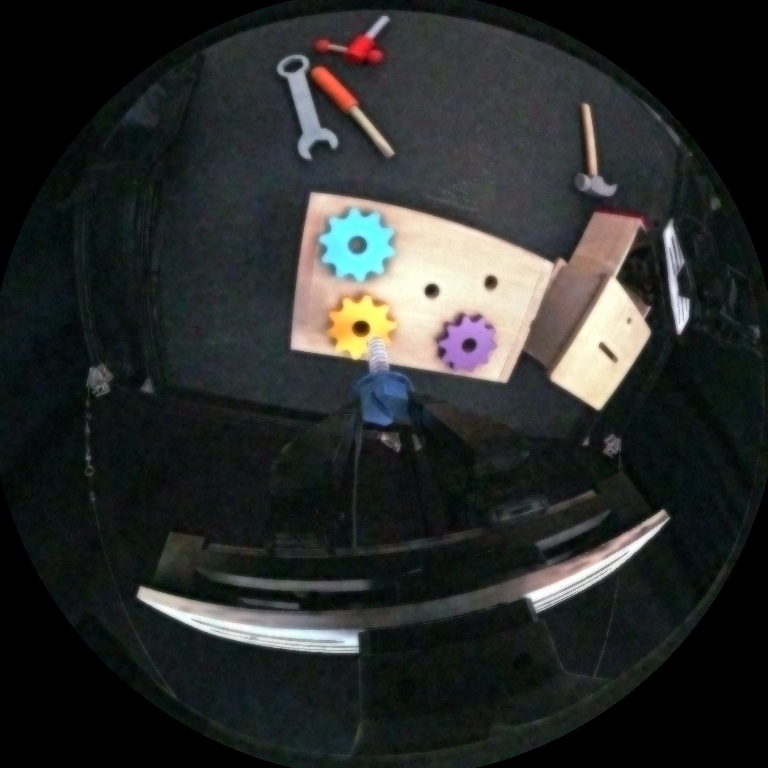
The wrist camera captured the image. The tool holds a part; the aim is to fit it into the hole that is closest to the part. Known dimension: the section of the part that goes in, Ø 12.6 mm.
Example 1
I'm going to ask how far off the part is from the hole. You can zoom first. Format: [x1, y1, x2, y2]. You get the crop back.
[340, 280, 450, 390]
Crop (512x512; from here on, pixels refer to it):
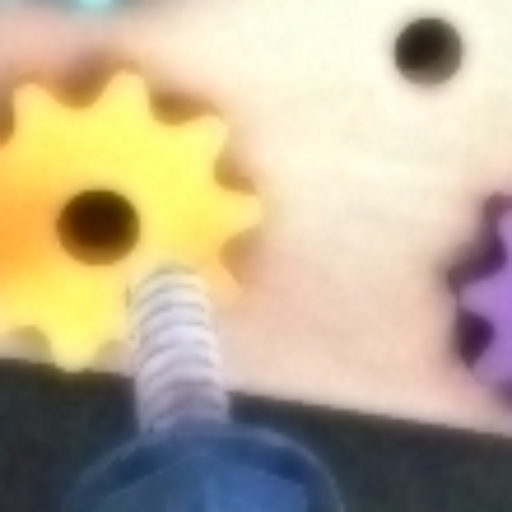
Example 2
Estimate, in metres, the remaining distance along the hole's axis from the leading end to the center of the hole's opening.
0.0242 m
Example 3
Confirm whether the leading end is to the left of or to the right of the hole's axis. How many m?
right, 0.0091 m
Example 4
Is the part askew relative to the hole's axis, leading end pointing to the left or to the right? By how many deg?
left, 1 degree
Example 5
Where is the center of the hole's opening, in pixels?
(98, 228)
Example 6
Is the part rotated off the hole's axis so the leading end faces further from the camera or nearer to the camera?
nearer
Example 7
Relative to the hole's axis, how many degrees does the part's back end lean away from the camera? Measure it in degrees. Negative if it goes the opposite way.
14
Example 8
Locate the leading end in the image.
(162, 289)
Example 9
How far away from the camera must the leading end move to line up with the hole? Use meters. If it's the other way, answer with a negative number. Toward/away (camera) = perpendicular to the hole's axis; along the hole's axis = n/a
-0.0011
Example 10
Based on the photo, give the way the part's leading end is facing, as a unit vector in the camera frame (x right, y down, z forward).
[-0.10, -0.72, 0.69]
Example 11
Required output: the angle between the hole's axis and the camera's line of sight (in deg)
21 degrees
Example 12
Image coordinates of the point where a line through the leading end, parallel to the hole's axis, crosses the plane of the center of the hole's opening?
(154, 230)
